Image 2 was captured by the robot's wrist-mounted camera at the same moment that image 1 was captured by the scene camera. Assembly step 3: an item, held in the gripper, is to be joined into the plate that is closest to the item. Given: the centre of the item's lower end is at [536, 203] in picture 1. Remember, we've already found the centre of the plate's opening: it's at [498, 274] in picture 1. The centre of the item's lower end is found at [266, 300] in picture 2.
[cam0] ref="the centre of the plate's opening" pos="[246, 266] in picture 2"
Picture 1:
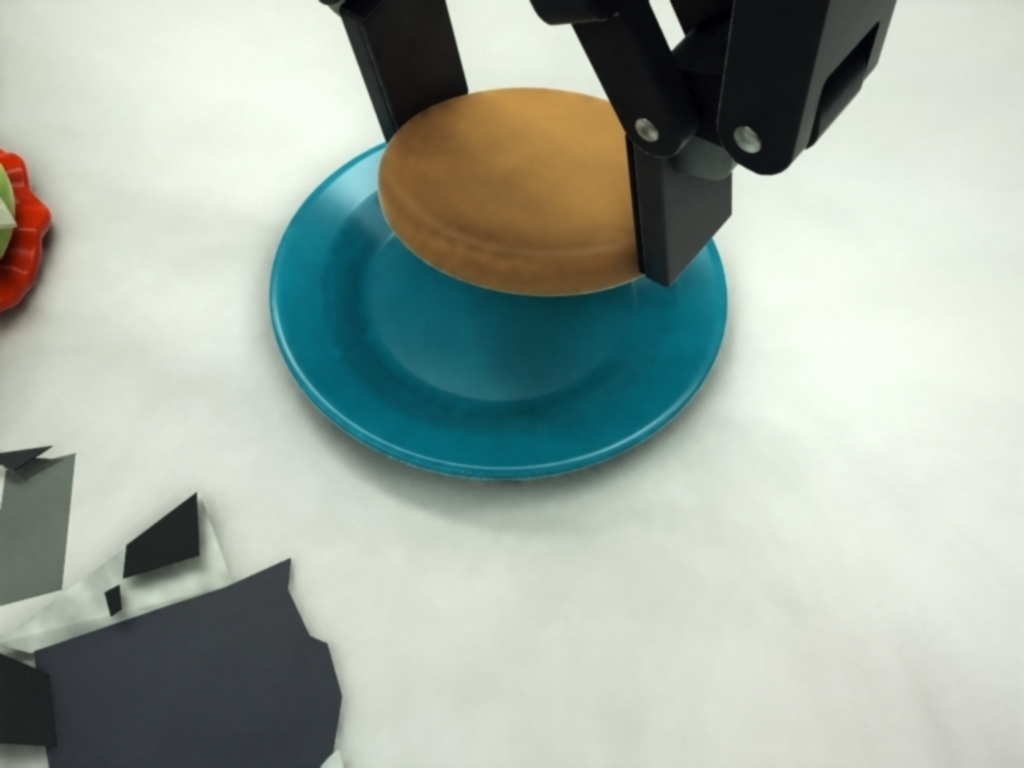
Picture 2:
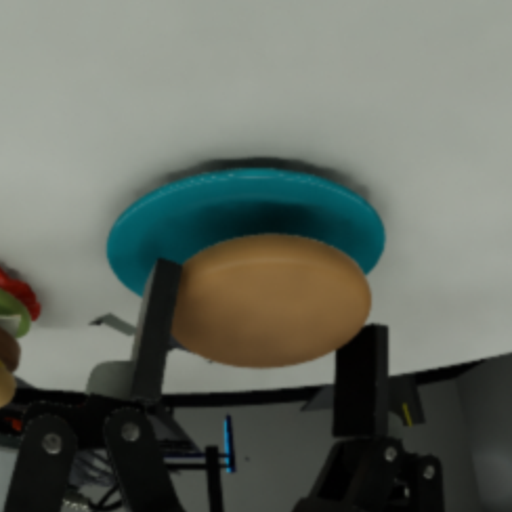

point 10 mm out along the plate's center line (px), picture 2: [248, 291]
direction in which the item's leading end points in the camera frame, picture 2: [-0.10, -0.68, 0.72]
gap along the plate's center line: 16.9 mm
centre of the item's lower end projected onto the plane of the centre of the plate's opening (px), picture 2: [262, 255]
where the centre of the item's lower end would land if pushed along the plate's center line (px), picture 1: [532, 256]
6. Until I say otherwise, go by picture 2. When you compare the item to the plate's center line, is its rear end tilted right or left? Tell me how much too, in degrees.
left, 2 deg
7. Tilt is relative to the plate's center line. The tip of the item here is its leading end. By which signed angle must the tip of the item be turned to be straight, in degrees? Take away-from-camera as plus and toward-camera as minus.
-11°
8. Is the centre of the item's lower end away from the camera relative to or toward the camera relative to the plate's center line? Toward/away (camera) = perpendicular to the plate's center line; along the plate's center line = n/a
toward
